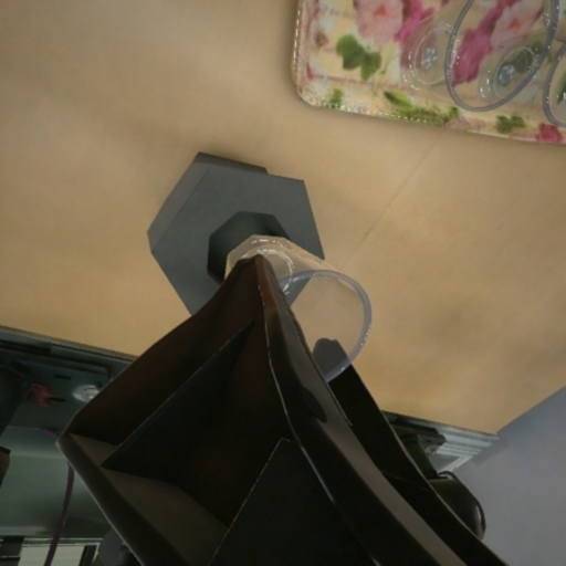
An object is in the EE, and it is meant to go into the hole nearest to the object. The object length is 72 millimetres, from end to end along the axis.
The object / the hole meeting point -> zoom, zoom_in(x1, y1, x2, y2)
zoom_in(160, 170, 360, 370)
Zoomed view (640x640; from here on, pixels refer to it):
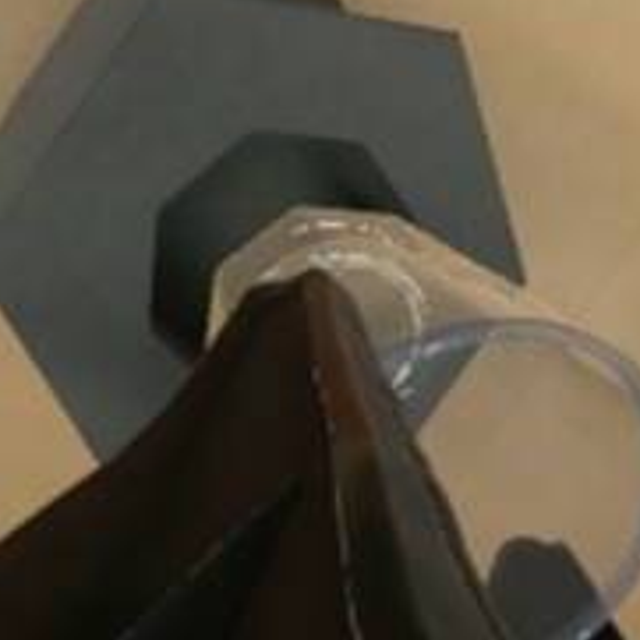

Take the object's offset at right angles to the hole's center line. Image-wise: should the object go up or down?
Up

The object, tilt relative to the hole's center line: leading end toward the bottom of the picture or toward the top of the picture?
up

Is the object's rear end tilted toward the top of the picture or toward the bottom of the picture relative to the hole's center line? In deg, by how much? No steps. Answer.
down, 4.5°

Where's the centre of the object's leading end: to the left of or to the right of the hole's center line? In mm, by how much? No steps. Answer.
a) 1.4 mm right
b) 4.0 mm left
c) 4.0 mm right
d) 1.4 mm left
c

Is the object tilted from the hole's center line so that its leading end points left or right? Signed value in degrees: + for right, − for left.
6.7

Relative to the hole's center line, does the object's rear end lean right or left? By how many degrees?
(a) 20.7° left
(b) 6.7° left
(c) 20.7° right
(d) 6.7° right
b
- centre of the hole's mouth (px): (291, 274)
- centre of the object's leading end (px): (324, 318)
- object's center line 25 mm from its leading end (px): (362, 377)
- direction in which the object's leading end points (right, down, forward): [-0.33, -0.45, 0.83]
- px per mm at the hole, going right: 4.8
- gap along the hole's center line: 7.2 mm
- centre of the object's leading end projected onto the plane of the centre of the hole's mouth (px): (311, 307)
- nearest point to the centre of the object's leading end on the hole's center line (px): (304, 285)
